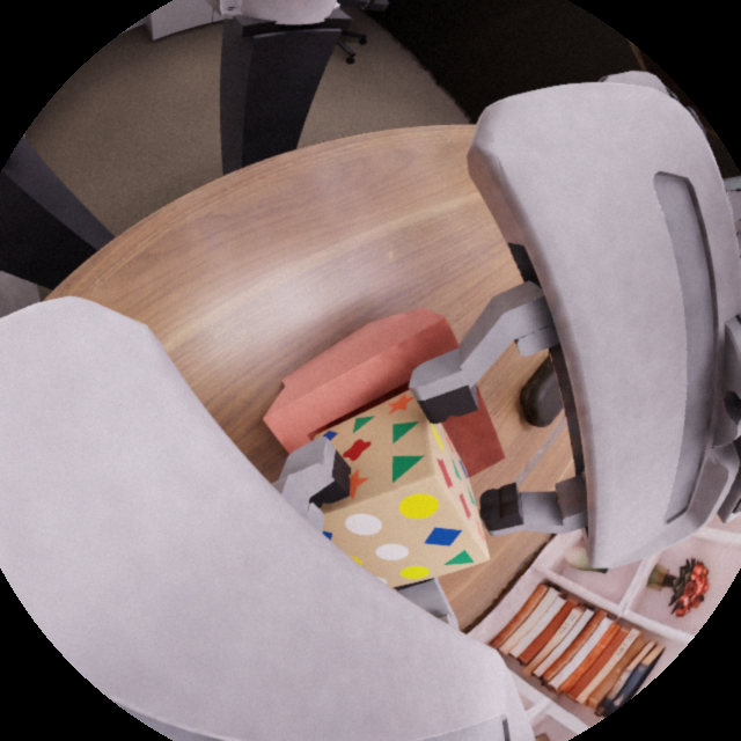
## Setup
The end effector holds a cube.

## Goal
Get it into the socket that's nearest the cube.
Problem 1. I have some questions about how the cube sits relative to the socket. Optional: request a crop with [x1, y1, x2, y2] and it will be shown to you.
[210, 320, 540, 650]
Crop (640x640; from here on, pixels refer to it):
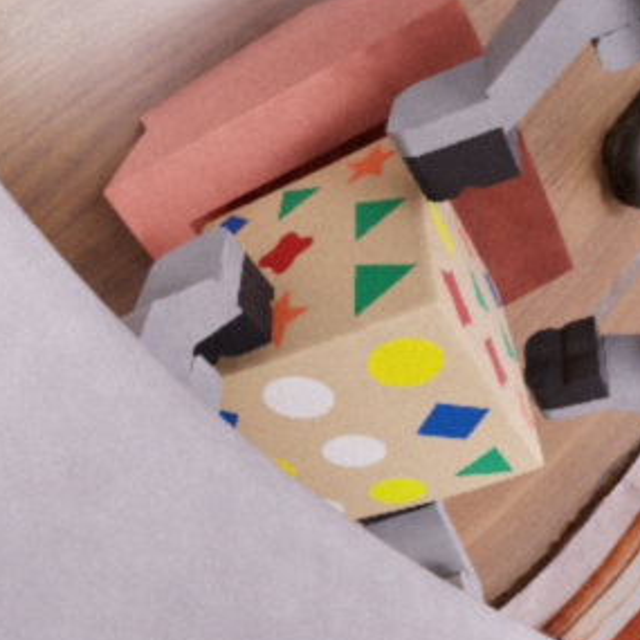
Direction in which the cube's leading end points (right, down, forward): [0.07, -0.38, 0.92]
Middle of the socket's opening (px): [341, 259]
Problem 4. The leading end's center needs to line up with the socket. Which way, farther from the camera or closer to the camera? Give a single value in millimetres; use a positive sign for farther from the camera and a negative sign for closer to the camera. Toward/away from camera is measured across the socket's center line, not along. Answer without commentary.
1.8
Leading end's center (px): [356, 261]
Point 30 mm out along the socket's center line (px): [350, 334]
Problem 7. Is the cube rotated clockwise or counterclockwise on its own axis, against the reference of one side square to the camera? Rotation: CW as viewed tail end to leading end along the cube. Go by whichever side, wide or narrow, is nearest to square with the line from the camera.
Counterclockwise
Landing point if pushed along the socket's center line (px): [355, 251]
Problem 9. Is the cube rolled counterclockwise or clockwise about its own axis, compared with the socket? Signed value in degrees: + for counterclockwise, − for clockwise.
1
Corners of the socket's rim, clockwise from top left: [187, 223], [391, 116], [480, 284], [301, 366]
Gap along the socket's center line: 4.5 mm
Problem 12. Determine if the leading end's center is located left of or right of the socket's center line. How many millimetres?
3.8 mm right
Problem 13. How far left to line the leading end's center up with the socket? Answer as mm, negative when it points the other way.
3.8
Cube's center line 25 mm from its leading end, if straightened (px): [366, 324]
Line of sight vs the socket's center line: 34°
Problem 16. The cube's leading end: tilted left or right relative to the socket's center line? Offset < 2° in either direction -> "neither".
Right
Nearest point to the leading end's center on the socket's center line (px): [342, 268]
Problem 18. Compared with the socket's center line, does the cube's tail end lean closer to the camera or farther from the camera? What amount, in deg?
4° farther
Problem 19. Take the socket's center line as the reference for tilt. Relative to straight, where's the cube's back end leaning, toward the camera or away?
It's leaning away from the camera.
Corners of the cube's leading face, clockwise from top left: [203, 223], [406, 124], [497, 288], [317, 358]
